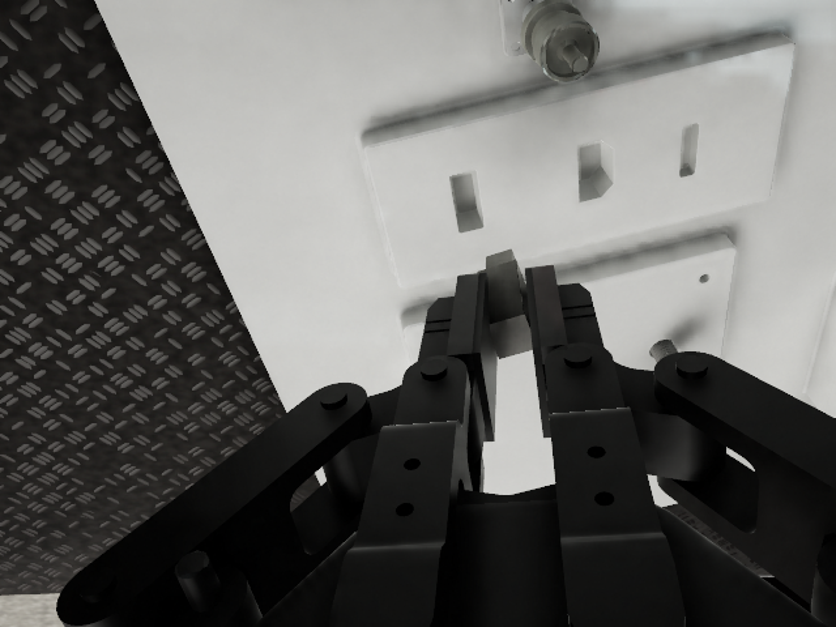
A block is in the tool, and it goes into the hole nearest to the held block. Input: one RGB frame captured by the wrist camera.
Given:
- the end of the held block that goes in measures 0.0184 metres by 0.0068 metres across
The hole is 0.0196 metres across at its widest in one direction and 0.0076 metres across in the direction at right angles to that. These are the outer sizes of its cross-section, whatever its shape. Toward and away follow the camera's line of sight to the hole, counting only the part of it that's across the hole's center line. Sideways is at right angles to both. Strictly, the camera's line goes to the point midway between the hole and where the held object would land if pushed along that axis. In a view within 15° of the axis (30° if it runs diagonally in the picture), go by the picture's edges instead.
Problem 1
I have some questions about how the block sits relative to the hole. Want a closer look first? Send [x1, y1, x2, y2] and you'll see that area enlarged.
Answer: [340, 110, 620, 390]
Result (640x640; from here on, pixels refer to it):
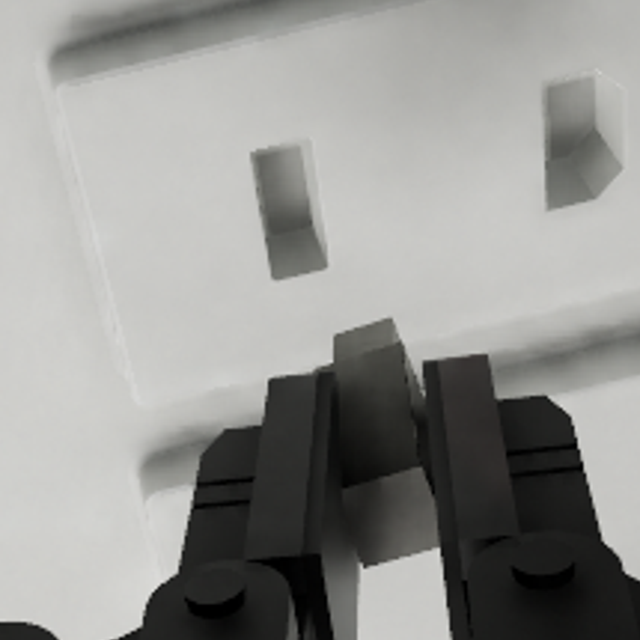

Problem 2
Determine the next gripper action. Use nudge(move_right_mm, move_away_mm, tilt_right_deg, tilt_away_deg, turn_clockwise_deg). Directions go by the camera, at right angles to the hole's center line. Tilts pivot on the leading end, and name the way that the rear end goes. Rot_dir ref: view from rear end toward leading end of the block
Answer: nudge(-2.8, -6.8, 10, 14, 12)

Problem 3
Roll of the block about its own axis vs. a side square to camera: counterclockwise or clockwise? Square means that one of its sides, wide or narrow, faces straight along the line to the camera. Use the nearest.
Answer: Counterclockwise

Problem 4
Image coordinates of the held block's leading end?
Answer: x=389, y=394

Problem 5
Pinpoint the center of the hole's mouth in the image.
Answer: x=291, y=212

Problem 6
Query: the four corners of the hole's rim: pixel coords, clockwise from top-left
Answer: x=250, y=152, x=311, y=137, x=330, y=268, x=272, y=282

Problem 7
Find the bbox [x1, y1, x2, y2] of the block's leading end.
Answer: [333, 316, 444, 469]

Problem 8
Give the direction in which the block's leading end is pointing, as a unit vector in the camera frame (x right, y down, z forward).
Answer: [0.10, -0.52, 0.85]

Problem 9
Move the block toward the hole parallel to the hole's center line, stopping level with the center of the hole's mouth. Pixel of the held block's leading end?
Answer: x=329, y=245
